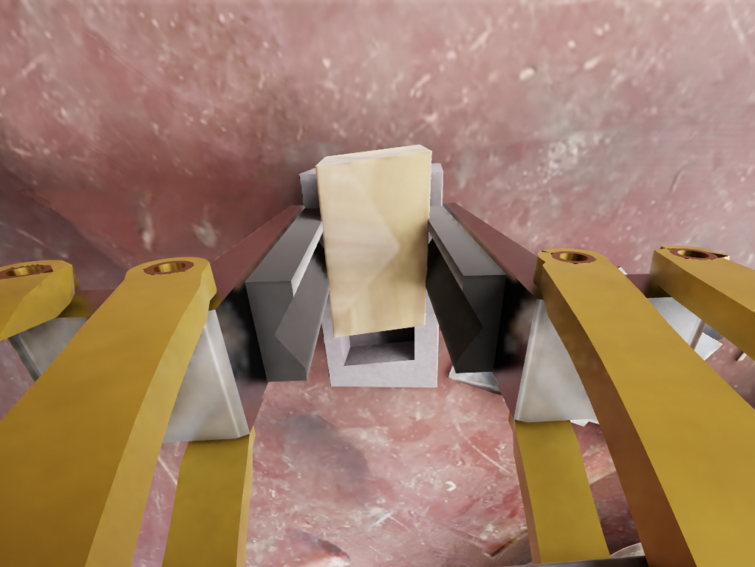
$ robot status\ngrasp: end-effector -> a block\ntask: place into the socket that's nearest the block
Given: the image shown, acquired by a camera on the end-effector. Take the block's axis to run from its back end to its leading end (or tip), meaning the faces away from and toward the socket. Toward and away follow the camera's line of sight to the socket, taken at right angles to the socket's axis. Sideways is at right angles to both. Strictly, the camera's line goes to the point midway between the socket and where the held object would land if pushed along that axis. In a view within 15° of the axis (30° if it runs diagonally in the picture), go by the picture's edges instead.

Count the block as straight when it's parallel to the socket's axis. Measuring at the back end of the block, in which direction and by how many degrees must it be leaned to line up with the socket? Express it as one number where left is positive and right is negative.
+7°

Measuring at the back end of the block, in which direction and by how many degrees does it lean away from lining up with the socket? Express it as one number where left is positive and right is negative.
-7°

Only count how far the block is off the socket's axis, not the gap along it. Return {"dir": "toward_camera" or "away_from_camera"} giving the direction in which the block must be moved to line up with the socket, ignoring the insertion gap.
{"dir": "away_from_camera"}

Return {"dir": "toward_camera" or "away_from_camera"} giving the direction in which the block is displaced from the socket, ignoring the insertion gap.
{"dir": "toward_camera"}

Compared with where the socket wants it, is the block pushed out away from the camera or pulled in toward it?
Pulled in
